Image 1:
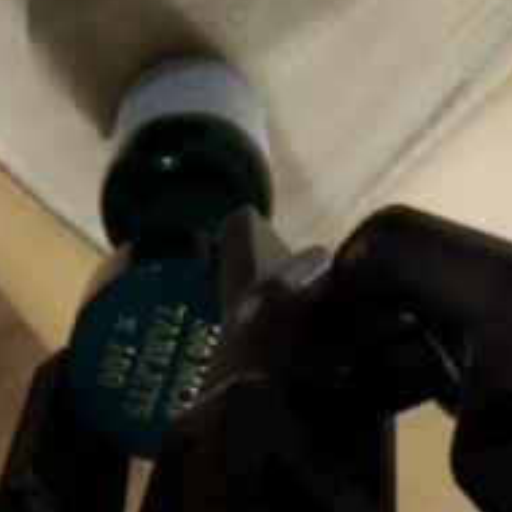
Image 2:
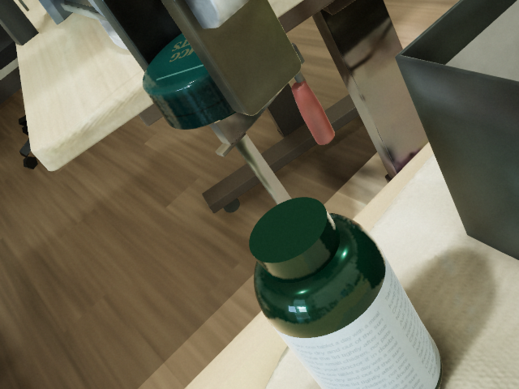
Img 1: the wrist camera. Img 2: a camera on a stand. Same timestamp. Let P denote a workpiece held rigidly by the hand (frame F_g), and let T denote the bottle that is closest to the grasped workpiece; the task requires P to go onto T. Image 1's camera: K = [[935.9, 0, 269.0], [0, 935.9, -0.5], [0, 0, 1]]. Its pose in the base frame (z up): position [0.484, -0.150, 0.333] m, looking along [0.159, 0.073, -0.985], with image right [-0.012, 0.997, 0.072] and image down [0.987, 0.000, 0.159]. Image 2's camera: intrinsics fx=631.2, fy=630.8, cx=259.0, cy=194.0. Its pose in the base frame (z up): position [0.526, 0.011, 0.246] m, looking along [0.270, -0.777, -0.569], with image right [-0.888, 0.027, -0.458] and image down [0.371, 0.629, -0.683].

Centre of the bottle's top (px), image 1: (186,238)
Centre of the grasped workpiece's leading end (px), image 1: (181,326)
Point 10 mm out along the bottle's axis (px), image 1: (185,255)
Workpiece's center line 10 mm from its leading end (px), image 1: (179,355)
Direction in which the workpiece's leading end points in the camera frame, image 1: [-0.05, -0.17, 0.98]
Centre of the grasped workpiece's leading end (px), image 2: (224,85)
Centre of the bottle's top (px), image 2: (287,228)
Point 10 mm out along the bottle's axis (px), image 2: (274,209)
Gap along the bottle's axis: 59.9 mm
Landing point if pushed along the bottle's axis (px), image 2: (308,220)
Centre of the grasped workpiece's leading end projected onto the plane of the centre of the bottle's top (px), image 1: (186,207)

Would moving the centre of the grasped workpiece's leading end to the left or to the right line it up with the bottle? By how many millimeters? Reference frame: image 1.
Right, 0.3 mm
